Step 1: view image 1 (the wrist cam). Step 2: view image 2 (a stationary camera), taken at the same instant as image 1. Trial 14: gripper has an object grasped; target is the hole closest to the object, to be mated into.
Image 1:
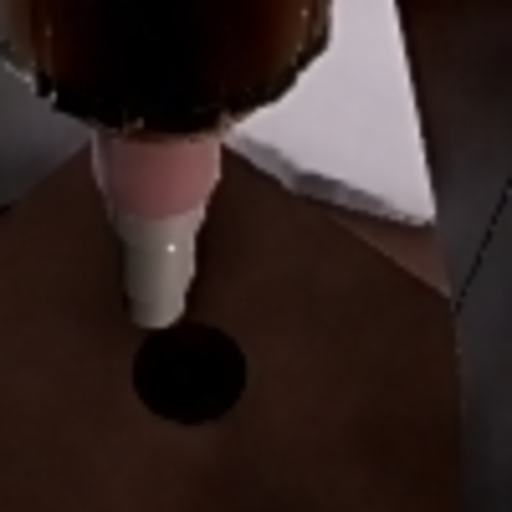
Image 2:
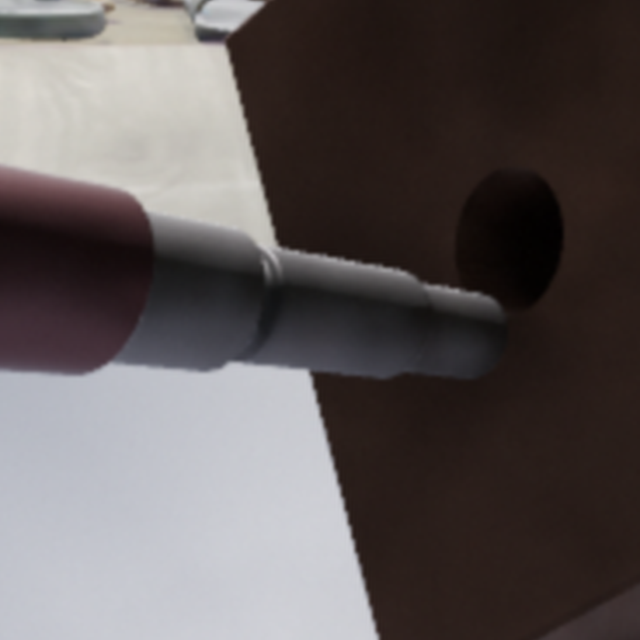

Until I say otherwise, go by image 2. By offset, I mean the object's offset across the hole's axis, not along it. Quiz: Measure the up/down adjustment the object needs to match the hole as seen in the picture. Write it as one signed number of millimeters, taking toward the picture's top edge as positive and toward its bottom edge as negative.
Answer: +9.4 mm
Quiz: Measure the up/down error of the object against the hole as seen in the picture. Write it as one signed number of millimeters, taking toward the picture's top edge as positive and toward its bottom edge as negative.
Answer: -9.4 mm
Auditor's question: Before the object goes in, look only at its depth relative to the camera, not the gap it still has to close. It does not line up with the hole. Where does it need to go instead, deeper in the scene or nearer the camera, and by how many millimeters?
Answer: Deeper in the scene, 2.0 mm
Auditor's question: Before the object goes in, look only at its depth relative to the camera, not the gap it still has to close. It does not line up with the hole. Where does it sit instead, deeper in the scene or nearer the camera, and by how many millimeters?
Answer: Nearer the camera, 2.0 mm
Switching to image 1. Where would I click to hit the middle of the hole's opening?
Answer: [189, 371]
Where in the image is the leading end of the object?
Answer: [153, 304]
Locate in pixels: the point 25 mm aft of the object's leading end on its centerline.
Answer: [156, 205]
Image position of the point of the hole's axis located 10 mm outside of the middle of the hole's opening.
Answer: [190, 333]
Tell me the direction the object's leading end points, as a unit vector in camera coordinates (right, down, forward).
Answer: [0.04, 0.65, 0.76]
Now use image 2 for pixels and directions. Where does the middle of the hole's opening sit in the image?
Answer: [507, 241]
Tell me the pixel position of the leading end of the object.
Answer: [483, 337]
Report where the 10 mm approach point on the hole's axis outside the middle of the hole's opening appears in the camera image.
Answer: [415, 229]
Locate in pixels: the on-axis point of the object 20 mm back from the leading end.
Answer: [276, 307]
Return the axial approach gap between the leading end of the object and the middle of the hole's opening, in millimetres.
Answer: 3.2
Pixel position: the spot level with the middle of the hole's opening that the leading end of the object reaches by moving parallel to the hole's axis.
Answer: [511, 339]
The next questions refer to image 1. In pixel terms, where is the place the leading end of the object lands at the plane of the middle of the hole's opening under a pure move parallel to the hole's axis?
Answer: [153, 316]
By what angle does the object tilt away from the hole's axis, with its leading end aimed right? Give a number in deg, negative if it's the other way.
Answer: -1
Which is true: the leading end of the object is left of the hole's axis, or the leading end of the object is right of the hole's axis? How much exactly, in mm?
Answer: 4.7 mm left
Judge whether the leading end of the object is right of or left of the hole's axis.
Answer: Left
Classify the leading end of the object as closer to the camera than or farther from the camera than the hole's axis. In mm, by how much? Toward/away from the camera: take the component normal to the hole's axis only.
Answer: 8.4 mm farther
